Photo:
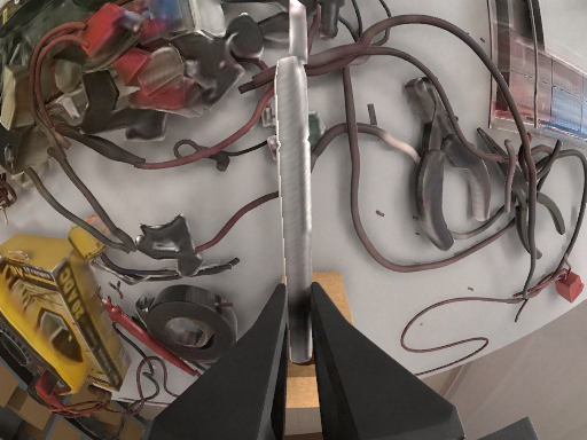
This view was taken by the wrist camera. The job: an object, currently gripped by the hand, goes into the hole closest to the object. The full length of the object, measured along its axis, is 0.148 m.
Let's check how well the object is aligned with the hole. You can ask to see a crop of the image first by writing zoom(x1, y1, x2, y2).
zoom(250, 290, 370, 410)
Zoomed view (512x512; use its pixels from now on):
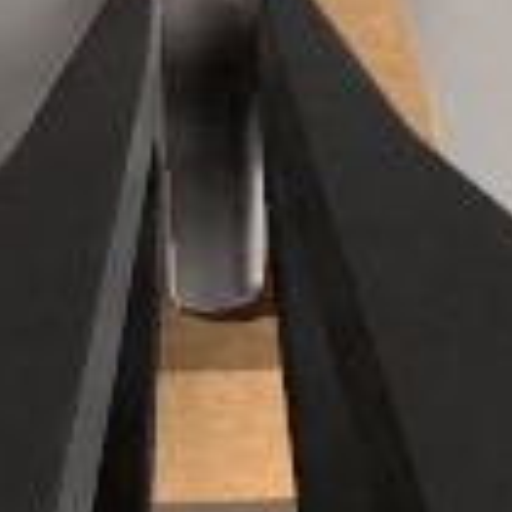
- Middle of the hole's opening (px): (231, 289)
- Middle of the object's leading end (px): (213, 298)
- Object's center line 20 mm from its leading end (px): (209, 181)
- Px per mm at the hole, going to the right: 8.5
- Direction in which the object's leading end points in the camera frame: [0.04, 0.92, 0.38]
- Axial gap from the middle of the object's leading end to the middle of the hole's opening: 2.3 mm
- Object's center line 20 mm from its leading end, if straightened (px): (211, 187)
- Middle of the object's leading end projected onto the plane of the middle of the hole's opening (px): (214, 309)
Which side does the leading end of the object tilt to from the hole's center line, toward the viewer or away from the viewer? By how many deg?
2.7° toward
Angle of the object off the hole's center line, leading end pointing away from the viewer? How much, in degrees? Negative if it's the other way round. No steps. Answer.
-2.7
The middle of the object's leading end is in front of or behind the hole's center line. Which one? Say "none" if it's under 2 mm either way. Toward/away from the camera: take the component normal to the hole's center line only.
In front
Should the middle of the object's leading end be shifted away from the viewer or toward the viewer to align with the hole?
Away
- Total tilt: 2.8°
